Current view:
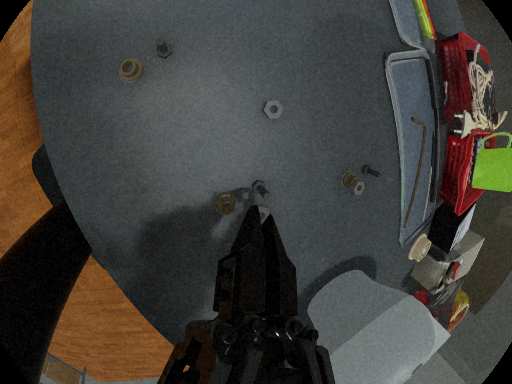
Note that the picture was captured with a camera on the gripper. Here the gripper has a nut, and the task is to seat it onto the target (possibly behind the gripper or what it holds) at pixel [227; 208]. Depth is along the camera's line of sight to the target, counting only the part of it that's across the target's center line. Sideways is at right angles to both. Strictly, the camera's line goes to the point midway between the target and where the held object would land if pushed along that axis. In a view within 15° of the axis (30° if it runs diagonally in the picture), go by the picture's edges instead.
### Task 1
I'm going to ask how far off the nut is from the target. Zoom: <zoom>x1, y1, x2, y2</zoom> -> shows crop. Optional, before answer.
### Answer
<zoom>210, 130, 320, 240</zoom>
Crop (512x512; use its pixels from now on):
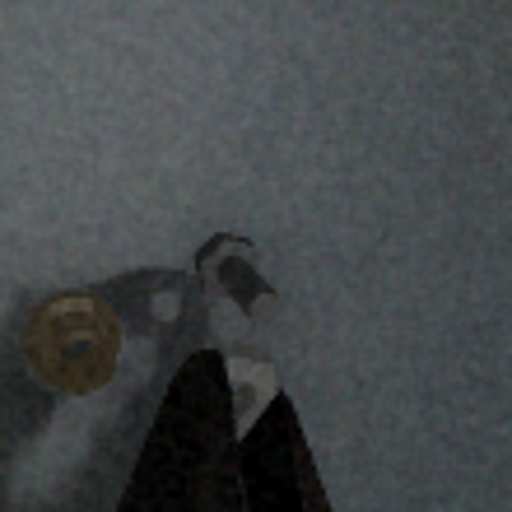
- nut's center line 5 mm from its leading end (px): (235, 399)
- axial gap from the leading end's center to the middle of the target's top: 12.3 mm
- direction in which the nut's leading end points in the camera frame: [-0.31, -0.41, 0.86]
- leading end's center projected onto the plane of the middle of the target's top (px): (197, 341)
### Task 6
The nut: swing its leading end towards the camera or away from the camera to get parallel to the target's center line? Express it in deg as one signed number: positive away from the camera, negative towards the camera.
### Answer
+4
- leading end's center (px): (222, 380)
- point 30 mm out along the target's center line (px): (125, 479)
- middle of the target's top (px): (82, 363)
